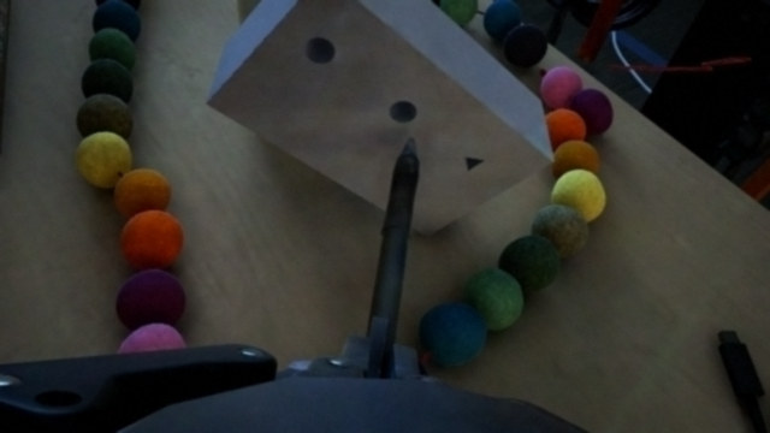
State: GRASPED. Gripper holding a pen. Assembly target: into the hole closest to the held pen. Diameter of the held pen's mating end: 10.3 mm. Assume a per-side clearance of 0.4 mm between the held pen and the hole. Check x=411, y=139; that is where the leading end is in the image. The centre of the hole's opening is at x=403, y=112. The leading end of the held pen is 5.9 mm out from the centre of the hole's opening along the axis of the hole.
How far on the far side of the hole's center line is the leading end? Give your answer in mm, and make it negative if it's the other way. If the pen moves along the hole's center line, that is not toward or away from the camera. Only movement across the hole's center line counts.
9.4

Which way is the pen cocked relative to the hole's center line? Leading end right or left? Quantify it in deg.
right, 6°

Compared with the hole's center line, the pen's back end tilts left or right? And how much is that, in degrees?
left, 6°

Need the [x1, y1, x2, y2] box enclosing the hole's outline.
[389, 101, 416, 122]

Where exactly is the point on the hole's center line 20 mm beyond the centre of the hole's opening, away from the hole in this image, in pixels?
x=402, y=147

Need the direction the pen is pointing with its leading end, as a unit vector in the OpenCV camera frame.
[0.13, -0.77, 0.63]

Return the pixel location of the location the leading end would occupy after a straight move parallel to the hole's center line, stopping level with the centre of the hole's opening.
x=411, y=129

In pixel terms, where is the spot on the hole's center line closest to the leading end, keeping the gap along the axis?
x=402, y=122

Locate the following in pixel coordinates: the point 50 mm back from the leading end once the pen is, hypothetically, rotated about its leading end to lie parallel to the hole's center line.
x=412, y=238

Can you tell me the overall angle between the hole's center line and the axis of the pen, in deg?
6°
